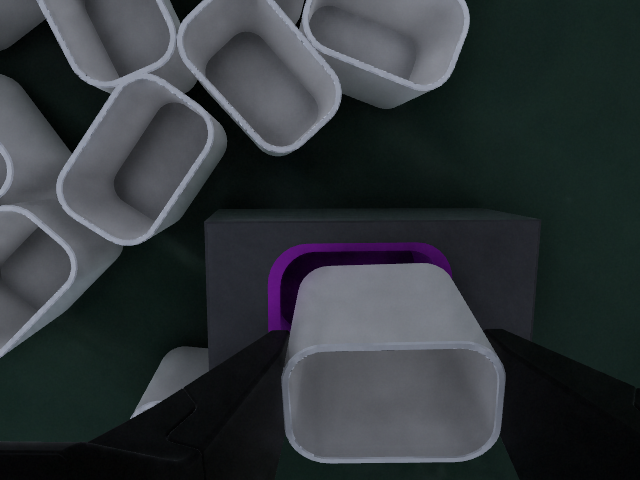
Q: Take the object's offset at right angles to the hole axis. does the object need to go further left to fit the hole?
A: yes
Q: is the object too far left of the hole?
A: no
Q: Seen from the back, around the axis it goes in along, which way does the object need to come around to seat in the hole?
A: Clockwise
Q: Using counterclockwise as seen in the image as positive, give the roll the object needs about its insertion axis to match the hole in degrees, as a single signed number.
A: -3
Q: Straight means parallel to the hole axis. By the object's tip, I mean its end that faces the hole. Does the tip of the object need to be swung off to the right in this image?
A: No.
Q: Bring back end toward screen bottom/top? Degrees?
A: Toward screen top, 9°
